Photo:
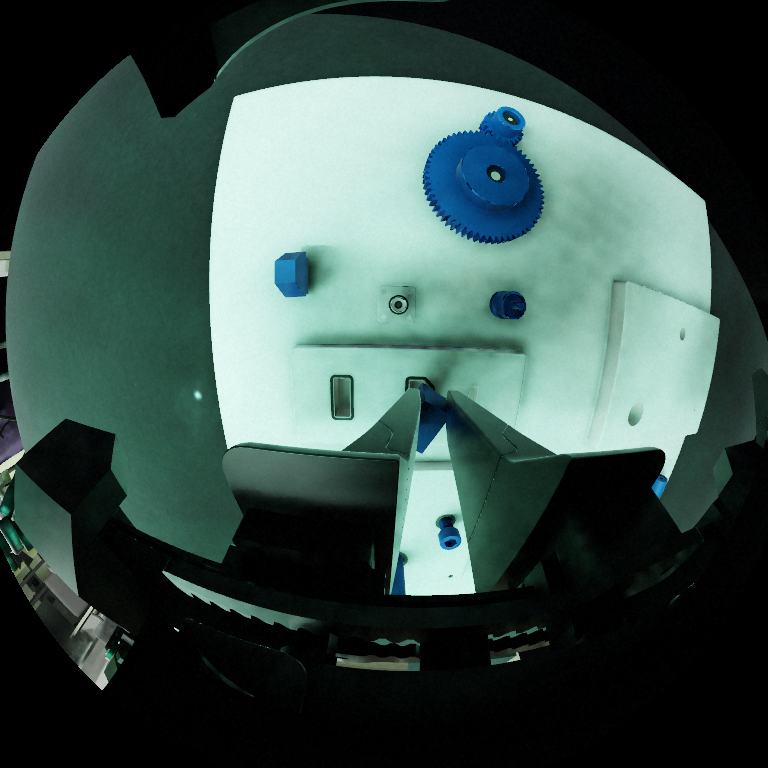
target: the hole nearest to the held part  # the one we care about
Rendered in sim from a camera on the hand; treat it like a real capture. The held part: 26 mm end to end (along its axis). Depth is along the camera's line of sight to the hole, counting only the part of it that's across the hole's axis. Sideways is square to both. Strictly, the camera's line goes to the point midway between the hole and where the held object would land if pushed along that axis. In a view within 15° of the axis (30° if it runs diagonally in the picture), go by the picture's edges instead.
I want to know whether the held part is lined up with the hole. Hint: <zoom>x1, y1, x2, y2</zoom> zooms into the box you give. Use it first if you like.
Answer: <zoom>380, 350, 480, 450</zoom>
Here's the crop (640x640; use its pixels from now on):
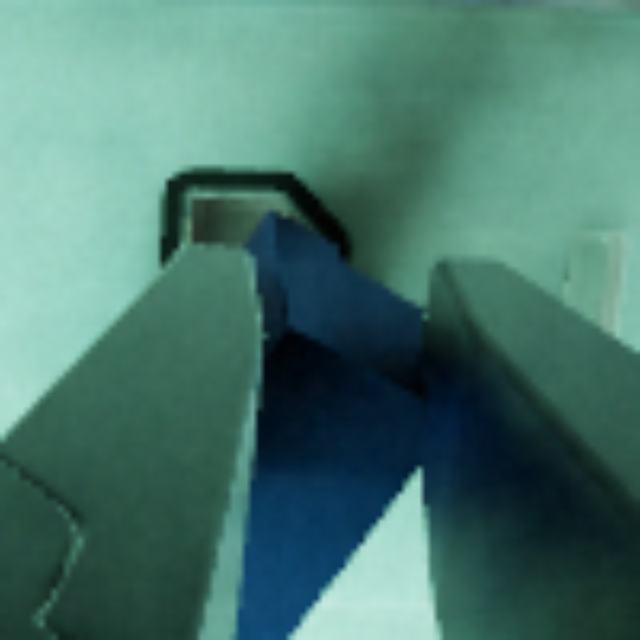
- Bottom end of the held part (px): (256, 322)
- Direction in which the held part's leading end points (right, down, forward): [0.06, -0.37, 0.93]
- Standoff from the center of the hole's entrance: 2.9 mm
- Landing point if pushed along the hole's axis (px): (251, 309)
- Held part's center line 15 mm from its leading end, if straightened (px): (284, 398)
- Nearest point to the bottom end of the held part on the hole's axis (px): (256, 329)
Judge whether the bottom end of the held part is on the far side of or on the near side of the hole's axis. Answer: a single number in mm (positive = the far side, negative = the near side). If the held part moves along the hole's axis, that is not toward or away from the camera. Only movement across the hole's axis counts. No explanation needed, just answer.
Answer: -0.5
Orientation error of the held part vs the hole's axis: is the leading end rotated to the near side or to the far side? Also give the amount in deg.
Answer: 4 degrees to the near side
